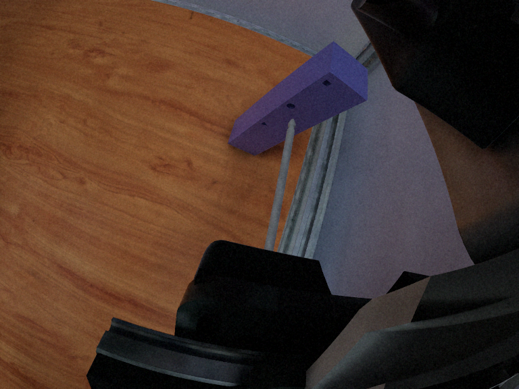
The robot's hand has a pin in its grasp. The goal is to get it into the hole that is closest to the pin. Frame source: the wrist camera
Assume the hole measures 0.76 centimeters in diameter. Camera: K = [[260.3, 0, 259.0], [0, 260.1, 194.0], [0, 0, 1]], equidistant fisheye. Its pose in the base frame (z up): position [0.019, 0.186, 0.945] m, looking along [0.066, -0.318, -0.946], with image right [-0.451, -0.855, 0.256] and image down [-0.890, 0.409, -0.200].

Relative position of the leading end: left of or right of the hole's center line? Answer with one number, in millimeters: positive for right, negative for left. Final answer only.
3.9
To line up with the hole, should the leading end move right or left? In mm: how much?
left, 3.9 mm
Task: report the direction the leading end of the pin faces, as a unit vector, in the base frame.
[0.73, -0.66, -0.16]
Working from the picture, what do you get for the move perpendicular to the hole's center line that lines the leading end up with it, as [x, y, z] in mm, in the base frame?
[1.0, 1.1, -9.7]
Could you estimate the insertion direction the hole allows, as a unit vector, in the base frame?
[0.75, -0.67, 0.00]
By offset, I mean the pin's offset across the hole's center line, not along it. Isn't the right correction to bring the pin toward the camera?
No
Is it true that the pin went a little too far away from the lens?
No
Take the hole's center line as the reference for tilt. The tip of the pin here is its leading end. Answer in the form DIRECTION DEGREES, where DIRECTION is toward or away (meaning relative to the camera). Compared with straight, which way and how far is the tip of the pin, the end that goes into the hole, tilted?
away 9
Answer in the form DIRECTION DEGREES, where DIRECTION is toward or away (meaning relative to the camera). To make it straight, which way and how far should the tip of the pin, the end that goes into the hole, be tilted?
toward 9
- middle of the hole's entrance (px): (290, 106)
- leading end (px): (292, 119)
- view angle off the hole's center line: 54°
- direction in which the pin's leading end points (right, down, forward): [0.20, -0.89, 0.41]
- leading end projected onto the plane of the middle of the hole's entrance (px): (296, 101)
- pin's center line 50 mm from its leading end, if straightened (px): (280, 176)
